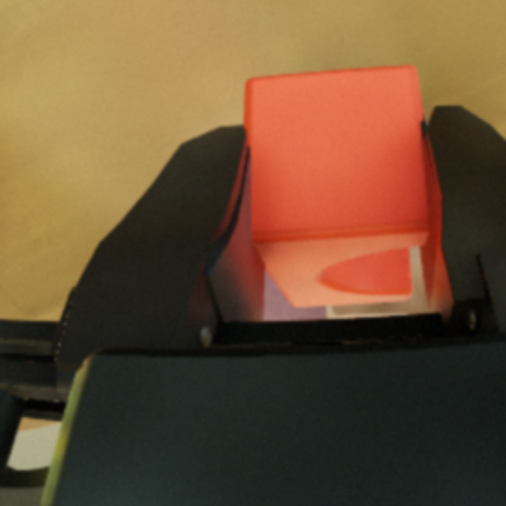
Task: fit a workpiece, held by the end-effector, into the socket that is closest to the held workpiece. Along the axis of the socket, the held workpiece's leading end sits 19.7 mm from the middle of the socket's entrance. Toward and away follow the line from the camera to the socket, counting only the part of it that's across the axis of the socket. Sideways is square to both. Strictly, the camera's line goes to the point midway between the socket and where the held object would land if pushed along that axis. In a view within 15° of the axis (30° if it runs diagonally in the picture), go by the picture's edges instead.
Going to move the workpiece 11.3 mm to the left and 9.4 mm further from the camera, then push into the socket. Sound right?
No. That move goes the wrong way. Tilt the workpiece's tail end 6.8 degrees to the right and 6.1 degrees further from the camera, pivoting on its leading end. Move the workpiece 11.3 mm to the right and 9.4 mm further from the camera. Then guide it straight in.
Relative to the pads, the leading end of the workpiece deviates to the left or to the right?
right
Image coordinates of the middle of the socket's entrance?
[388, 257]
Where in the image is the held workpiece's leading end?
[347, 247]
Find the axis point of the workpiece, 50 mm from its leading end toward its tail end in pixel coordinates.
[332, 167]
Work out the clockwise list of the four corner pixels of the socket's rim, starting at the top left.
[329, 203], [439, 203], [450, 311], [332, 315]
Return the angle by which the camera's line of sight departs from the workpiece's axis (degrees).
16.2 degrees
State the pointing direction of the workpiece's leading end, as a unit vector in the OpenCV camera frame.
[0.10, 0.36, 0.93]
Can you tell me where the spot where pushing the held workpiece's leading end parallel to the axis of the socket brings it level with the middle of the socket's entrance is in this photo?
[340, 269]
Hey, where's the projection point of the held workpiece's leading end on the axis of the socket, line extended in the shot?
[401, 234]
